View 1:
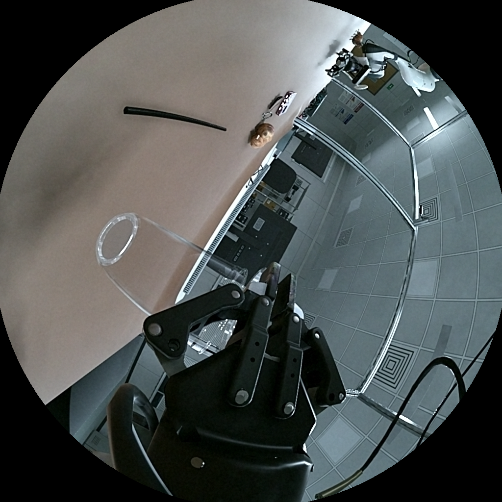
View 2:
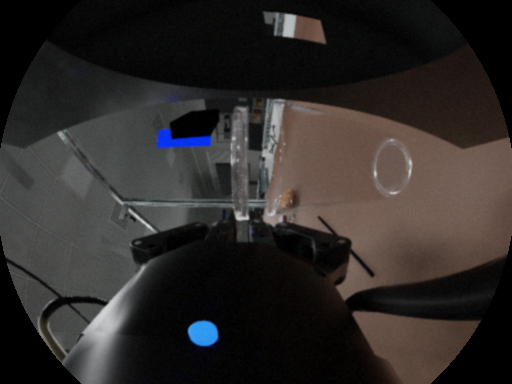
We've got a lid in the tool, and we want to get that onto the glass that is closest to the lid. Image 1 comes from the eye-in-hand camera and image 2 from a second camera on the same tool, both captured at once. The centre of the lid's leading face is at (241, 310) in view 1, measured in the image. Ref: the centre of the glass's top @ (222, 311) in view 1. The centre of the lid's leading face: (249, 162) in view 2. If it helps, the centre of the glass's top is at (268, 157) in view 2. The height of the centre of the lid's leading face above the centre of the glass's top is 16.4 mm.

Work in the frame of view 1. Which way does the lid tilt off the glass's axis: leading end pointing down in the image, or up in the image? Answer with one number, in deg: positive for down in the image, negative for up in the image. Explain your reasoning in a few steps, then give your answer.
Leading end at (241, 310)
10 mm back along its center line: (249, 314)
If it were straight, that would be at (249, 314)
The difference has a component of 0.3 px up in the image
At about 0.95 px/mm, that's 0.3 / 0.95 = 0.3 mm
Its back end leans asin(0.3 / 10) = 2° that way, so its leading end points down in the image
Final answer: 2

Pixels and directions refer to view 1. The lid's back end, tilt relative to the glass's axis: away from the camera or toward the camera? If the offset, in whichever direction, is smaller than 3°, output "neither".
neither
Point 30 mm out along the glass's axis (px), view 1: (247, 324)
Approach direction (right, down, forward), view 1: [-0.85, -0.52, -0.10]
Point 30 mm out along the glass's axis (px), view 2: (233, 157)
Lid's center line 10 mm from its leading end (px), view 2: (237, 162)
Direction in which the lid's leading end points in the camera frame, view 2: [1.00, -0.02, 0.04]
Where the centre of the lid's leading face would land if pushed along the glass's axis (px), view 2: (267, 163)
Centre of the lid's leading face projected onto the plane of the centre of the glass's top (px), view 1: (227, 302)
